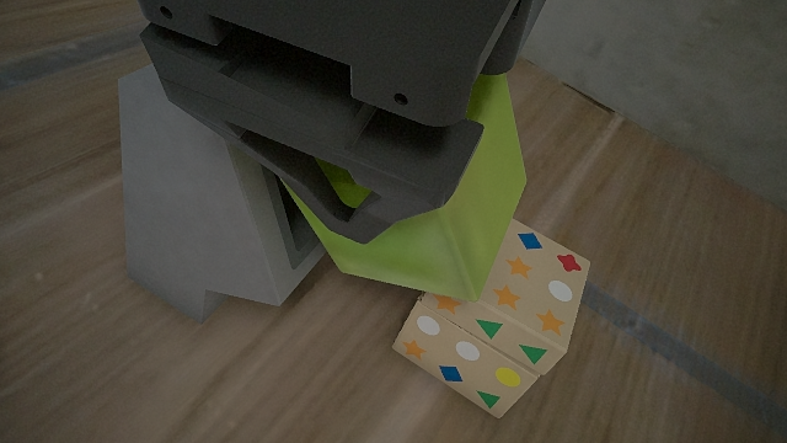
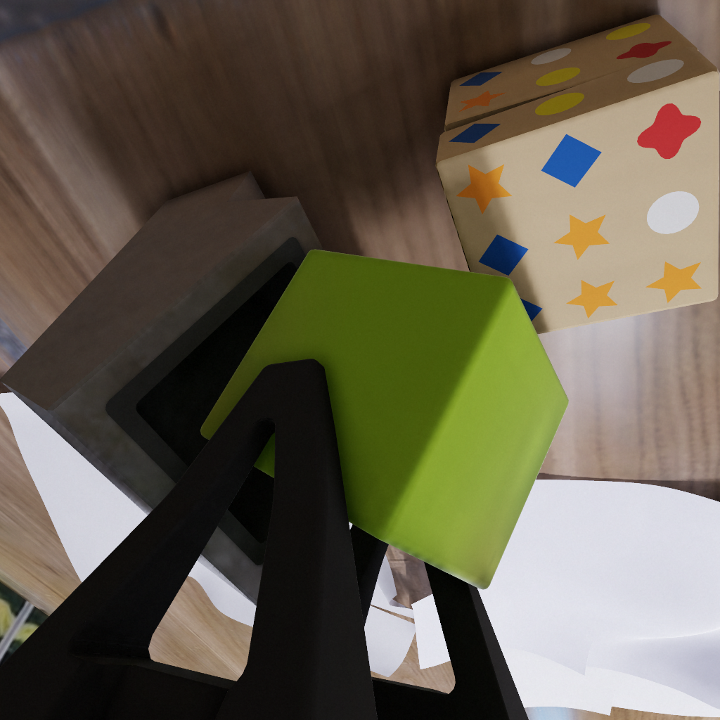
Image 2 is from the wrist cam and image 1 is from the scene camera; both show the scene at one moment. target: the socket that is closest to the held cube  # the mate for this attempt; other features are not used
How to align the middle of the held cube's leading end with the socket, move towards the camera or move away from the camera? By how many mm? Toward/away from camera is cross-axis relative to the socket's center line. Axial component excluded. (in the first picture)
Towards, 5.3 mm
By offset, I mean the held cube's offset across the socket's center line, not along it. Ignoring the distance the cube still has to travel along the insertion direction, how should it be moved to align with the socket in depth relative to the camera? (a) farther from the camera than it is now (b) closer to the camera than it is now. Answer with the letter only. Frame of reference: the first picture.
b
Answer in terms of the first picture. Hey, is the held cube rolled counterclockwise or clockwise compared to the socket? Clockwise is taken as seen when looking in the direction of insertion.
Counterclockwise
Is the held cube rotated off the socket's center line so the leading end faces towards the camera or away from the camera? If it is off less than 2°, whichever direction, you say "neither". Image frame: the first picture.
Away
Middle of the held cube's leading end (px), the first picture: (347, 170)
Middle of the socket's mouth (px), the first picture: (323, 143)
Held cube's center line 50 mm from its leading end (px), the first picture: (471, 185)
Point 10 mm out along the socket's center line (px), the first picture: (346, 145)
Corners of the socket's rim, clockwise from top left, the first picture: (253, 102), (348, 41), (371, 172), (297, 253)
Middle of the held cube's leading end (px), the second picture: (317, 385)
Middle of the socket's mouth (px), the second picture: (276, 406)
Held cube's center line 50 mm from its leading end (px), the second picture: (471, 443)
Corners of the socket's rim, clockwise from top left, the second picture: (132, 407), (291, 258), (371, 405), (261, 545)
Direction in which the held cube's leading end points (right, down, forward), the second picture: [-0.74, -0.23, 0.63]
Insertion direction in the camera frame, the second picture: [-0.73, -0.15, 0.67]
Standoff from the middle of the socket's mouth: 8.1 mm
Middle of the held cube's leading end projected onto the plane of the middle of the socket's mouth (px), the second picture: (299, 380)
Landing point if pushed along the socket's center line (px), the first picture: (329, 168)
